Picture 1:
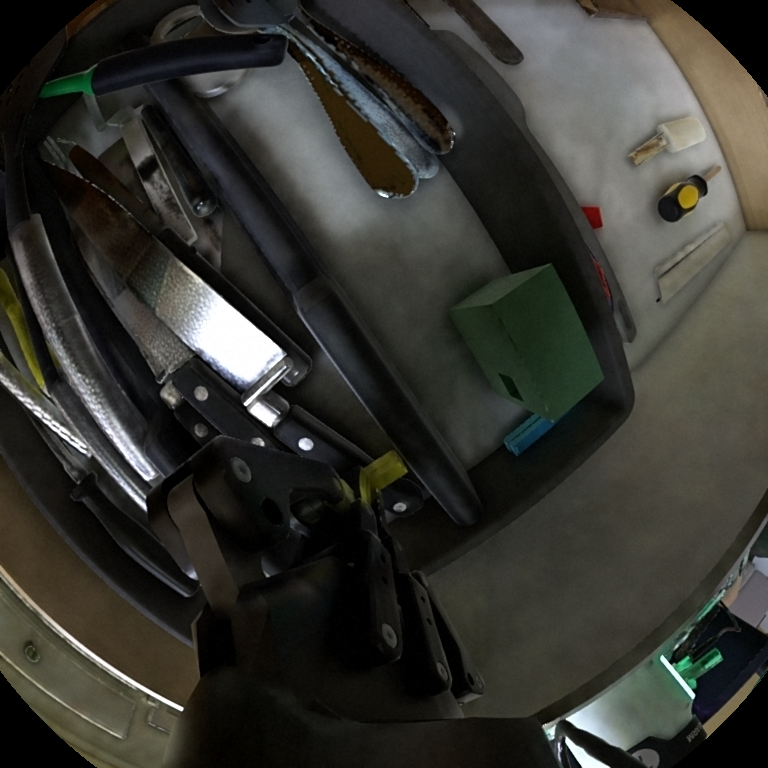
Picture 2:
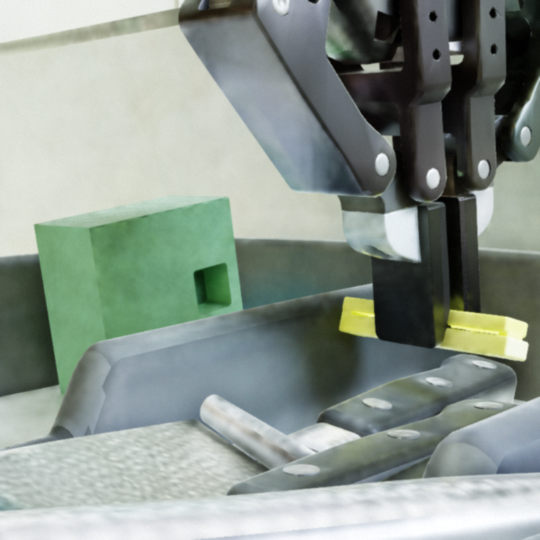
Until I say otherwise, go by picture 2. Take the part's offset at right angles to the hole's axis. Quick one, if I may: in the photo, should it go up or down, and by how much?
Up, 3.2 mm

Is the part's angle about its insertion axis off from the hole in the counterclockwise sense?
No.

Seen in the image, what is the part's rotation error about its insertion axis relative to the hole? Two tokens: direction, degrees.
clockwise 24

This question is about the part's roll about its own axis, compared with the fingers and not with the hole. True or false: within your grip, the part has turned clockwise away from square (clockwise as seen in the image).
True

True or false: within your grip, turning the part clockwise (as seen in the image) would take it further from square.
True

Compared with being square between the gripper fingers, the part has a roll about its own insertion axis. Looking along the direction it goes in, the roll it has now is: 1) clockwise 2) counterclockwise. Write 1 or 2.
1
